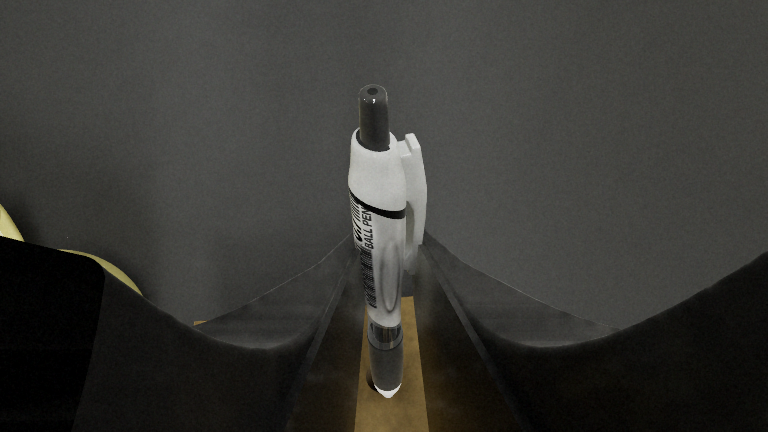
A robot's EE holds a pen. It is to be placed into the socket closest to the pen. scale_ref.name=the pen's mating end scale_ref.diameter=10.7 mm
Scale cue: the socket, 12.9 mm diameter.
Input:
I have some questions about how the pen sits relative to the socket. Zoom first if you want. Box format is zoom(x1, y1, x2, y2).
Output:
zoom(330, 302, 460, 432)
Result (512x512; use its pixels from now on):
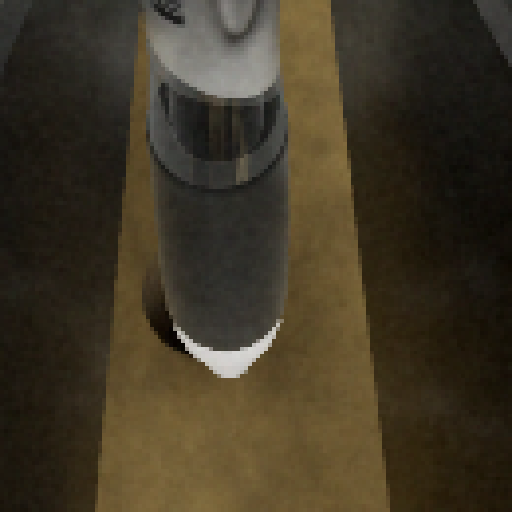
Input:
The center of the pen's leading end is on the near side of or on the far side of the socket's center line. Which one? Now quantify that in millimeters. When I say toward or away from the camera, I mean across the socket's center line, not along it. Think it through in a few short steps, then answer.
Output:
Leading end at (229, 357), socket at (208, 290)
Gap along the axis ≈ 0.1 mm
Pushed straight in, it lands at (229, 358)
Its miss has a component of 69.6 px to the near side
Scale that way ≈ 10.44 px/mm
Offset = 69.6 / 10.44 = 6.7 mm
Final answer: 6.7 mm to the near side
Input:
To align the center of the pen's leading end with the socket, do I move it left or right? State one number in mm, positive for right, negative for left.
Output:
-1.2
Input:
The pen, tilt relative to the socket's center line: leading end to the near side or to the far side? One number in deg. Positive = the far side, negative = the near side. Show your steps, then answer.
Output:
Leading end at (229, 357)
50 mm back along its center line: (218, 143)
If it were straight, that would be at (203, 140)
The difference has a component of 5.0 px to the near side
At about 12.73 px/mm, that's 5.0 / 12.73 = 0.4 mm
Its tail end leans asin(0.4 / 50) = 0° that way
Final answer: 0
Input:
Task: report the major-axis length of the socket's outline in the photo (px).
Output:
134
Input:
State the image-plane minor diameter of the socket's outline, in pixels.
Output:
131
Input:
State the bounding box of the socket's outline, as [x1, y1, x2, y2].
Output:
[142, 226, 274, 358]
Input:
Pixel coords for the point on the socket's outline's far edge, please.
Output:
(200, 226)
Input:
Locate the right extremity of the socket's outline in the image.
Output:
(274, 281)
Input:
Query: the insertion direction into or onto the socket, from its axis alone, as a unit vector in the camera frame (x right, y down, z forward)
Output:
[0.05, 0.61, 0.79]
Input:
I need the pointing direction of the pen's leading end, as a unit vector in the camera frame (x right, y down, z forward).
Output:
[0.02, 0.61, 0.79]
